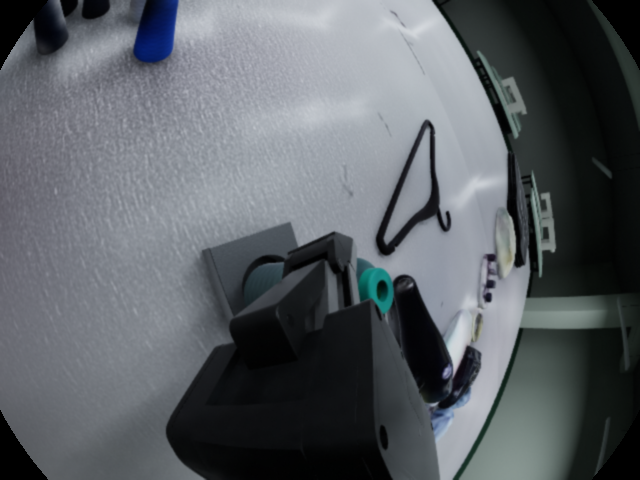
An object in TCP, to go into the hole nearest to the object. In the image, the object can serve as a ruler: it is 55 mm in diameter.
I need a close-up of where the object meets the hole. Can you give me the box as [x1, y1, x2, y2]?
[160, 110, 430, 380]
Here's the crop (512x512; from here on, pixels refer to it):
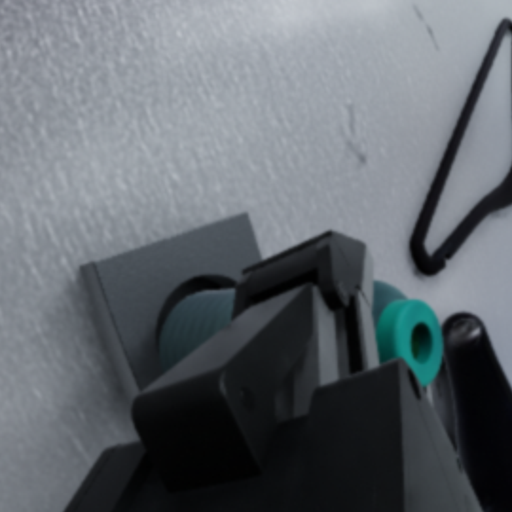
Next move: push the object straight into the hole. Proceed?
Not yet. Tilt the object's rear end 7° toward the bottom of the picture and 7° toward the viewer, pivoting on its leading end. Move the object 8.0 mm toward the top of the picture and 4.5 mm away from the viewer. Then push it straight in.
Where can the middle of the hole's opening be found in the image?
(212, 334)
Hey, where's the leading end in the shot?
(209, 350)
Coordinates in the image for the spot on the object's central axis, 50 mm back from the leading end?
(281, 349)
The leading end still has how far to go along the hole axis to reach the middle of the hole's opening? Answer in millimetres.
10.1 mm
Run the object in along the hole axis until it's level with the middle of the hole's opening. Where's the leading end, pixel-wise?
(201, 348)
